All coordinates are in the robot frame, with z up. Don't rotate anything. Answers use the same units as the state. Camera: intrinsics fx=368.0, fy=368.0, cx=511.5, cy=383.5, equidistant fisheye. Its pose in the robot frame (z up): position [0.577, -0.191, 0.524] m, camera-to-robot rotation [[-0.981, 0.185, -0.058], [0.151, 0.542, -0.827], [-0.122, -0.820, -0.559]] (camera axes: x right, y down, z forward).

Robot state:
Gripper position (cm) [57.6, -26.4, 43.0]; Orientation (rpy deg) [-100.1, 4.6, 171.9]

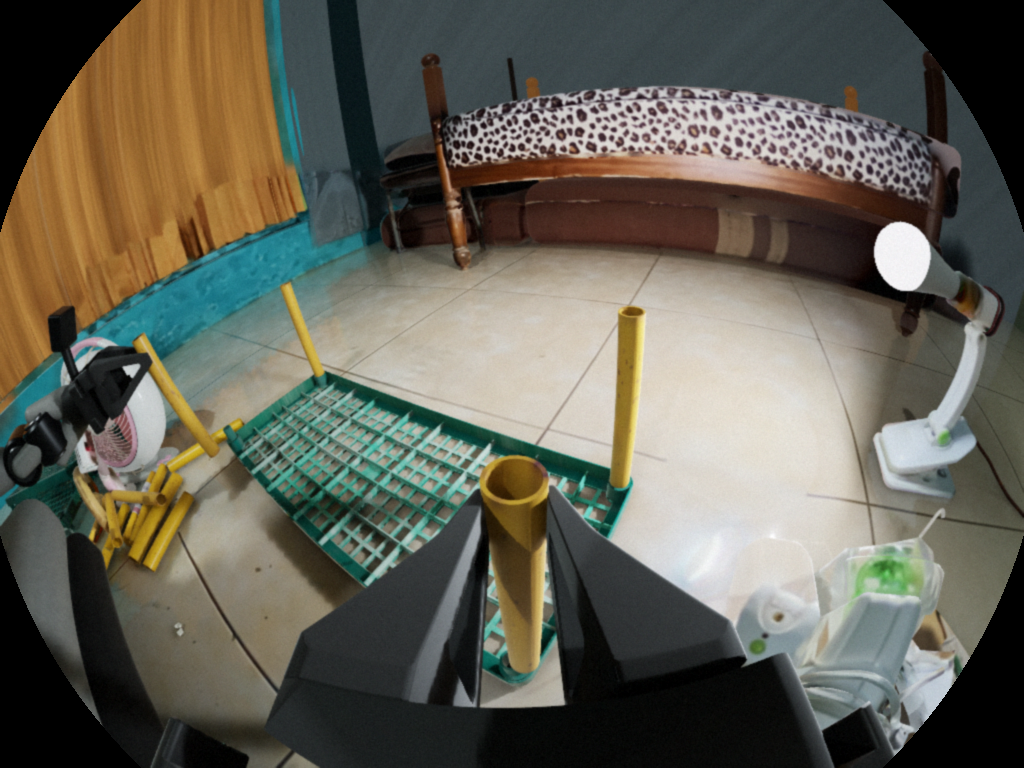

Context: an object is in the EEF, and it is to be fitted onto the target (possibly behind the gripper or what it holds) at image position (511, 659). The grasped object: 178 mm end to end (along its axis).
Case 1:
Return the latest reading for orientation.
[-100.1, 4.6, 171.9]
